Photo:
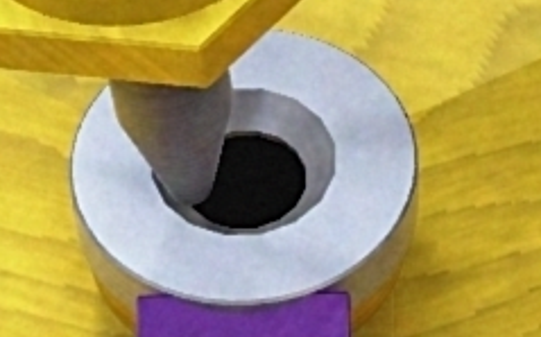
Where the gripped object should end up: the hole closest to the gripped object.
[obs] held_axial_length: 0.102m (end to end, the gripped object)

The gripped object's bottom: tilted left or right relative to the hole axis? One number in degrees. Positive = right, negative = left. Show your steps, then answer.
Bottom at (191, 188)
20 mm back along its center line: (161, 38)
If it were straight, that would be at (178, 40)
The difference has a component of 16.5 px left
At about 12.29 px/mm, that's 16.5 / 12.29 = 1.3 mm
Its back end leans asin(1.3 / 20) = 4° that way, so its bottom points right
Final answer: 4

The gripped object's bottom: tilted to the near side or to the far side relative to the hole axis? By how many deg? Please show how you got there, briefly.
Bottom at (191, 188)
20 mm back along its center line: (161, 38)
If it were straight, that would be at (178, 40)
The difference has a component of 3.7 px to the far side
At about 9.51 px/mm, that's 3.7 / 9.51 = 0.4 mm
Its back end leans asin(0.4 / 20) = 1° that way, so its bottom points to the near side
Final answer: 1° to the near side

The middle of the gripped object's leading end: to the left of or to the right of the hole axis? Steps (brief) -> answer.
Bottom at (191, 188), hole at (243, 161)
Gap along the axis ≈ 0.7 mm
Pushed straight in, it lands at (191, 193)
Its miss has a component of 54.4 px left
Scale that way ≈ 11.69 px/mm
Offset = 54.4 / 11.69 = 4.7 mm
Final answer: left

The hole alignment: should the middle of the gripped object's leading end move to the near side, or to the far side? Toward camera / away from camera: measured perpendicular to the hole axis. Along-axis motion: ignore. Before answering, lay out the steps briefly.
Bottom at (191, 188), hole at (243, 161)
Gap along the axis ≈ 0.7 mm
Pushed straight in, it lands at (191, 193)
Its miss has a component of 27.9 px to the near side
Scale that way ≈ 9.29 px/mm
Offset = 27.9 / 9.29 = 3.0 mm
Final answer: far side

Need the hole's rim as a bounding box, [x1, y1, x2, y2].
[158, 94, 328, 229]

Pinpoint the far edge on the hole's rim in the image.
(237, 94)

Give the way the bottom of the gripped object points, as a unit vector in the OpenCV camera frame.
[0.08, 0.62, 0.78]

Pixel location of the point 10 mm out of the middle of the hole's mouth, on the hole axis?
(238, 88)
